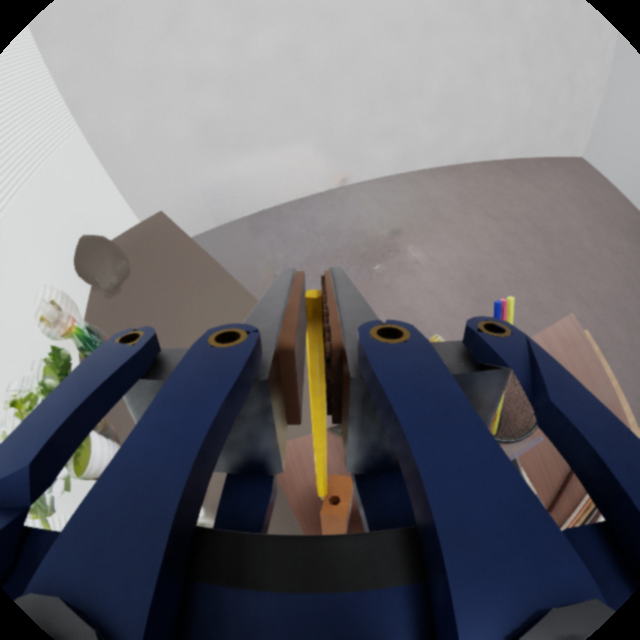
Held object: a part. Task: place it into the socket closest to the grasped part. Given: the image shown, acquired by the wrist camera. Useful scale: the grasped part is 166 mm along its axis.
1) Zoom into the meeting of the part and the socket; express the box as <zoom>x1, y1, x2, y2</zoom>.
<zoom>280, 450, 380, 550</zoom>
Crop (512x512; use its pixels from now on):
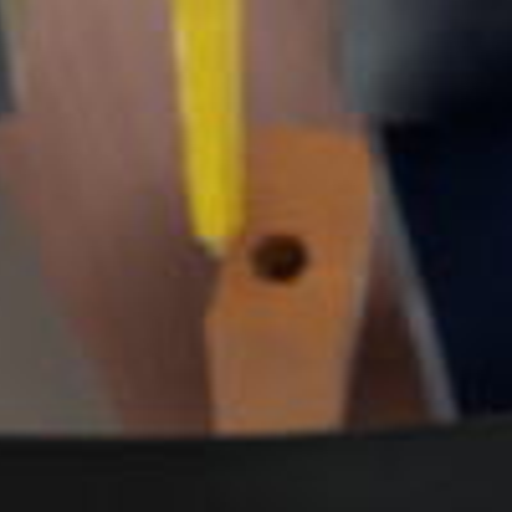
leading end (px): (217, 252)
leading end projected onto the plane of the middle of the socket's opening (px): (218, 258)
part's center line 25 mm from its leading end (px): (214, 181)
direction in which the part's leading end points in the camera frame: [0.03, 0.86, 0.51]
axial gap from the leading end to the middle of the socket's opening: 2.1 mm

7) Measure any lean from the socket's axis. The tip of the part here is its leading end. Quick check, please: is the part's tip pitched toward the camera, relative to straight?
No

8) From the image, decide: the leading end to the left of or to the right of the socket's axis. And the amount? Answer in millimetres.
9.0 mm left

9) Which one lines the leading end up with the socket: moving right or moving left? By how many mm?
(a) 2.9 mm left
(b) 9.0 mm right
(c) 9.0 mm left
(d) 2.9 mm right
b
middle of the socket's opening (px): (279, 258)

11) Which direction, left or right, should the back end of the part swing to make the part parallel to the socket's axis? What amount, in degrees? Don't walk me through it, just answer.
1 degree left
